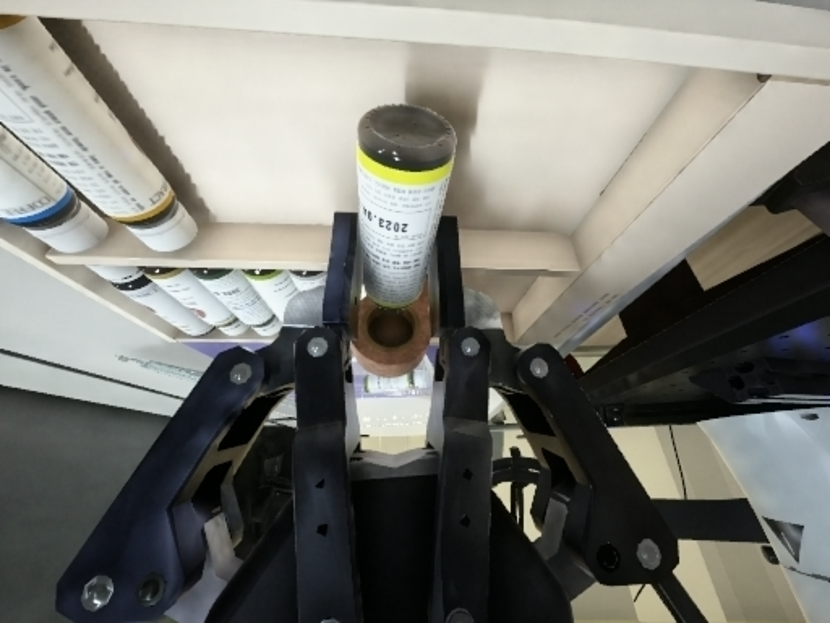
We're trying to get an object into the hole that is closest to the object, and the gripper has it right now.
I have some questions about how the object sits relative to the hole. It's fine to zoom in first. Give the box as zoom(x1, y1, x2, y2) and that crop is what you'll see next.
zoom(210, 120, 520, 430)
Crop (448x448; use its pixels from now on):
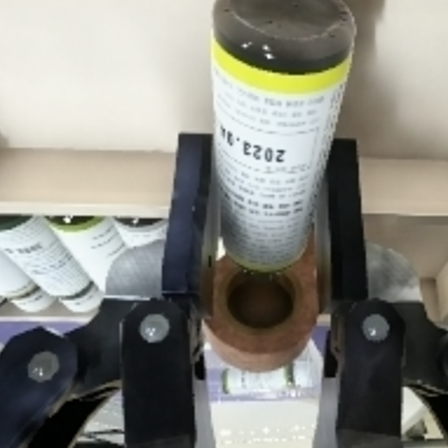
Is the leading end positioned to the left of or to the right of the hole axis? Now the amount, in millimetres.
0 mm
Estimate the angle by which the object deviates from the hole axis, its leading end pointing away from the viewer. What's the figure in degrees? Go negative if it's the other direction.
-4
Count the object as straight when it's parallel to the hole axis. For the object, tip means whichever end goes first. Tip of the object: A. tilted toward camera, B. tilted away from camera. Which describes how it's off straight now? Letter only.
A
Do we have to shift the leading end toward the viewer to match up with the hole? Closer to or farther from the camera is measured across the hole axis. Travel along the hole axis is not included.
No
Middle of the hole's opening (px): (261, 295)
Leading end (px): (262, 257)
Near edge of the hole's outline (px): (258, 328)
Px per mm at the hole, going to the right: 2.7
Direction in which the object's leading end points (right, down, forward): [-0.12, 0.52, 0.84]
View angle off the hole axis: 26°
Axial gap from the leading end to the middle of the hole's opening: 34 mm
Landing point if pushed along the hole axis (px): (259, 304)
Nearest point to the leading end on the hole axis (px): (264, 247)
